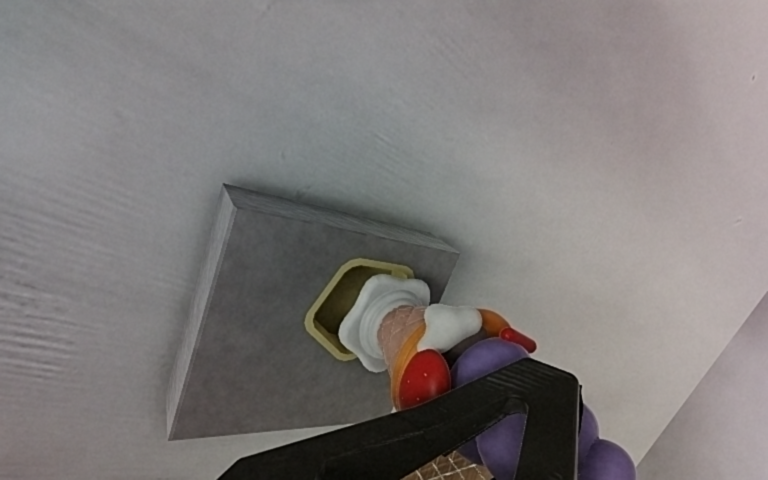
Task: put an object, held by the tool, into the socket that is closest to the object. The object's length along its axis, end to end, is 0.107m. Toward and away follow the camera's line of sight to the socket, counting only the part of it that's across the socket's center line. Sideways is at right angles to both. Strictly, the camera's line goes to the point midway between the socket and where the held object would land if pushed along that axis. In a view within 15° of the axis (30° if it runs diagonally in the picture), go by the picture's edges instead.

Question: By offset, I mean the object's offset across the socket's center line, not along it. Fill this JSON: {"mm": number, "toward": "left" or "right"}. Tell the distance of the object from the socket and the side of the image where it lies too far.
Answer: {"mm": 4.3, "toward": "right"}
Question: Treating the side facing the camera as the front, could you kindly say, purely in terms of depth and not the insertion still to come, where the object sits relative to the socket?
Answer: Behind it
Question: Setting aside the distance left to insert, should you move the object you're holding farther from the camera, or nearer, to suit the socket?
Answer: Nearer
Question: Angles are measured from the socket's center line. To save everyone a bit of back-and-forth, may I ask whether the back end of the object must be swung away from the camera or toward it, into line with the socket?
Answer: Away
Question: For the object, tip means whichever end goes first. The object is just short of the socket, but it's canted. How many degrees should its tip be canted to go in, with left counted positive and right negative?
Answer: -8°
